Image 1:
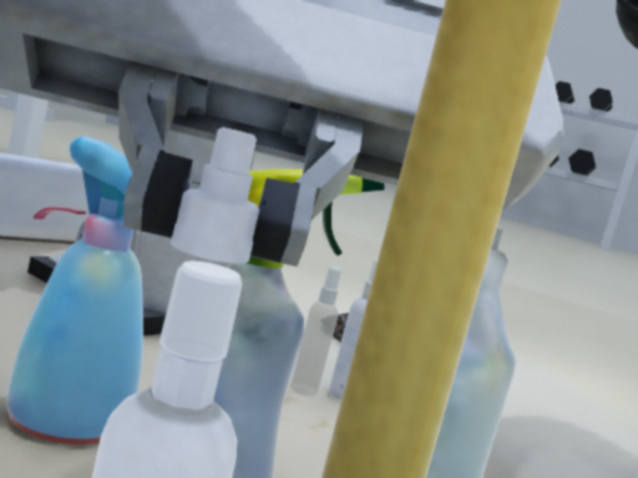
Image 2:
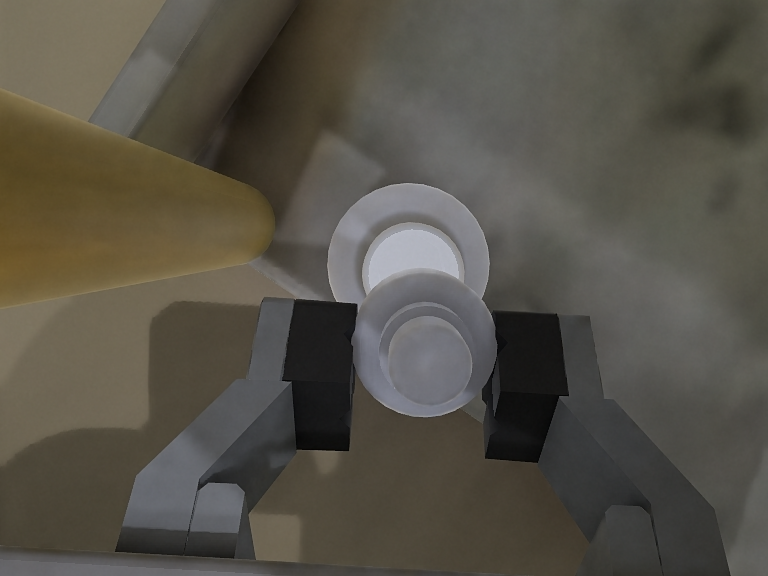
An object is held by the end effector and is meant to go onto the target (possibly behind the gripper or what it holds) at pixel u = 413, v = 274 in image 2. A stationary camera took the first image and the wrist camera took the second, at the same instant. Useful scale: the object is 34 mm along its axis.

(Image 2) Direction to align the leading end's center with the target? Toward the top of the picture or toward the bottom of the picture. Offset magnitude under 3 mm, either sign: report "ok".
up

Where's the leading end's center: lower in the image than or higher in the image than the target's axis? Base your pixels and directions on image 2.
lower

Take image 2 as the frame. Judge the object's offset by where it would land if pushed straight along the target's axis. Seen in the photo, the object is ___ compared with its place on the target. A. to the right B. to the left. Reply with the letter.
A

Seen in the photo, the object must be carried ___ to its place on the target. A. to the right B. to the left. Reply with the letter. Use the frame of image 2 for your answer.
B

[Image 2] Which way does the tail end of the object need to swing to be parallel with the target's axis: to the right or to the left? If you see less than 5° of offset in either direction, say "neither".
neither
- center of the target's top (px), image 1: (211,269)
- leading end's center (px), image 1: (210,251)
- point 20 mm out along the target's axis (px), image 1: (229,196)
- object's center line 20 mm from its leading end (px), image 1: (226,181)
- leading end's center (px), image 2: (420,333)
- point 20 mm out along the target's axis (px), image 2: (417,281)
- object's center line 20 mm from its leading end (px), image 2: (425,350)
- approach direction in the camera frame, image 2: [0.01, -0.06, 1.00]
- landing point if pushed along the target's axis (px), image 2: (420,331)
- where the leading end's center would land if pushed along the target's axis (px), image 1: (208,261)

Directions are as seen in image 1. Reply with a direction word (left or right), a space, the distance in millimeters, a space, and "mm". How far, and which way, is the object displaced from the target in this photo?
left 1.5 mm

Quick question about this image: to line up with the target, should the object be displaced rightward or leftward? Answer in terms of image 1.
It should be displaced rightward.
